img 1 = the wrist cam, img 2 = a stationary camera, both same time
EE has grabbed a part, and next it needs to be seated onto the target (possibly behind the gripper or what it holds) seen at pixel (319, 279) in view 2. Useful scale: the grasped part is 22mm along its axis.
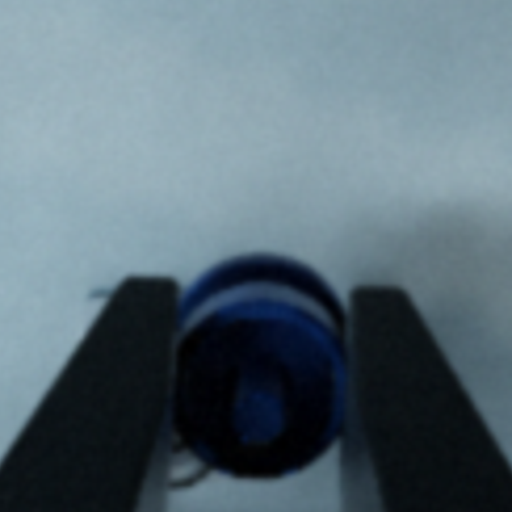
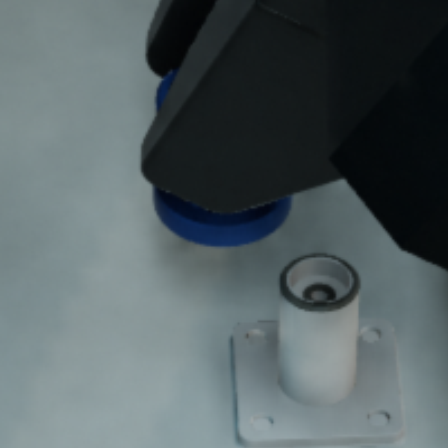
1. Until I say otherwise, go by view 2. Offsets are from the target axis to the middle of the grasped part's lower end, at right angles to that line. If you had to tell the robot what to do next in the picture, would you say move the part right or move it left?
I'd say move it right.
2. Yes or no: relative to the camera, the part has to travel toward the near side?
Yes
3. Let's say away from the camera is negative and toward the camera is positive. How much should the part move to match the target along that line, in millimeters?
+6.6 mm
